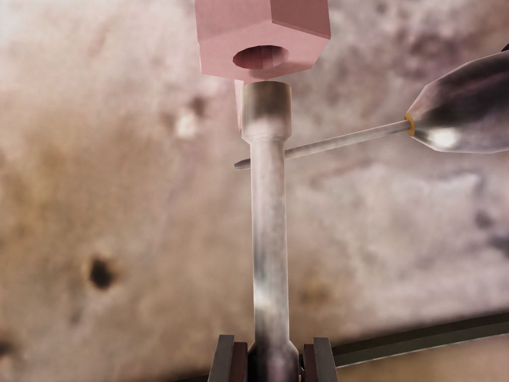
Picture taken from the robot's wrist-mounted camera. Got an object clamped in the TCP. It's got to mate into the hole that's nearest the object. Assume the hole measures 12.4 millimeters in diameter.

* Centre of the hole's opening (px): [261, 58]
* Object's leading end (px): [265, 89]
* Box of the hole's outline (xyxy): [232, 45, 289, 69]
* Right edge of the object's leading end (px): [291, 88]
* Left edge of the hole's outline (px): [232, 61]
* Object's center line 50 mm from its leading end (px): [271, 303]
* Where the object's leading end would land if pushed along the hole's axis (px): [264, 70]
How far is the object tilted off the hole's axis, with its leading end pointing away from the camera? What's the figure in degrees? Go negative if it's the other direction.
-1
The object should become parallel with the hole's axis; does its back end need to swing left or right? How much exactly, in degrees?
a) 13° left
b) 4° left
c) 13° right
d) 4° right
d
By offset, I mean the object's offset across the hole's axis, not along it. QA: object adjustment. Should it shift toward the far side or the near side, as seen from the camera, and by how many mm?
Near side, 7.2 mm
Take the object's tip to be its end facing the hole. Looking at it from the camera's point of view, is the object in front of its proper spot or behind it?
behind
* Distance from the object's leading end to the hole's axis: 7.2 mm
